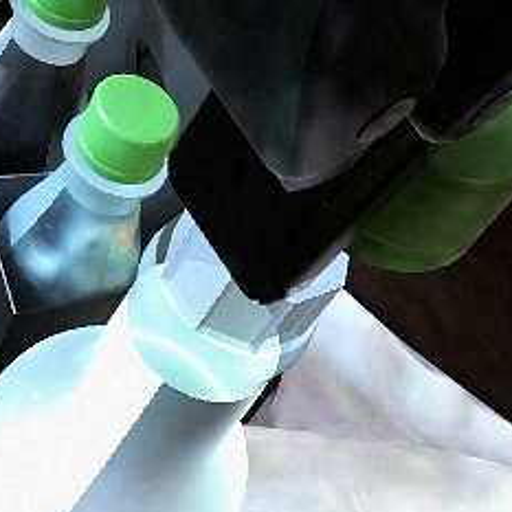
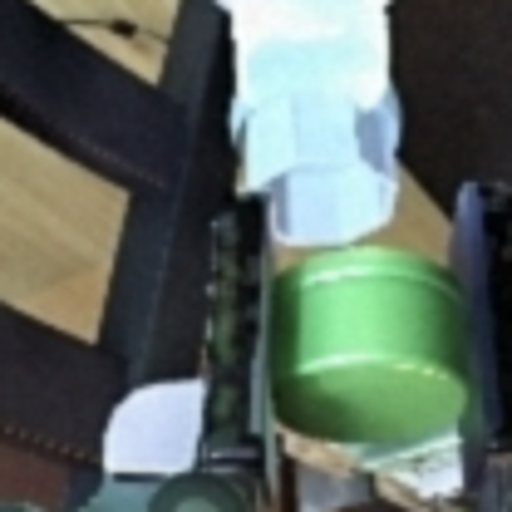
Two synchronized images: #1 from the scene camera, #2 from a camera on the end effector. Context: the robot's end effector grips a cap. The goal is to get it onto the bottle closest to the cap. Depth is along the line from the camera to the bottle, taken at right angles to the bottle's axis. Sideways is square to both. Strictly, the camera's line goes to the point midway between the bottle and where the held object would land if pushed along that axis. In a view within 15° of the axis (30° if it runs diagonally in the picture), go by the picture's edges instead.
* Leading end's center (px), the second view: [365, 302]
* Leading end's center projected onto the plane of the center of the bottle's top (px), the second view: [357, 220]

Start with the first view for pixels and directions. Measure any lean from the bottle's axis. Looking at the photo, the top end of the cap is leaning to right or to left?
left

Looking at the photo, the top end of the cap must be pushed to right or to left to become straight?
right
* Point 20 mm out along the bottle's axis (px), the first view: [351, 122]
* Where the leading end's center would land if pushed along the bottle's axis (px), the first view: [325, 244]
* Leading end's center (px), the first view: [378, 175]
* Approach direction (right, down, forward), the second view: [-0.09, -0.77, 0.64]
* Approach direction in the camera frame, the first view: [-0.38, 0.45, 0.81]
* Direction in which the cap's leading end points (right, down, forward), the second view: [-0.03, -0.76, 0.65]
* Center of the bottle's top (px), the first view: [275, 228]

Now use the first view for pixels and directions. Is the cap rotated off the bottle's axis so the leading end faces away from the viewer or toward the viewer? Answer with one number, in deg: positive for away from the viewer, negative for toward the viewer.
+2.9

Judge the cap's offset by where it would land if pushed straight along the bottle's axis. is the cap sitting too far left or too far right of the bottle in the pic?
too far right
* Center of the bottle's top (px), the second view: [321, 203]
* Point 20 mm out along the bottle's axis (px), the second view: [329, 327]

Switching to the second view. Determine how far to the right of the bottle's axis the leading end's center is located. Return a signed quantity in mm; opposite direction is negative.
+5.0

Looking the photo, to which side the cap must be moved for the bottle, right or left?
Left
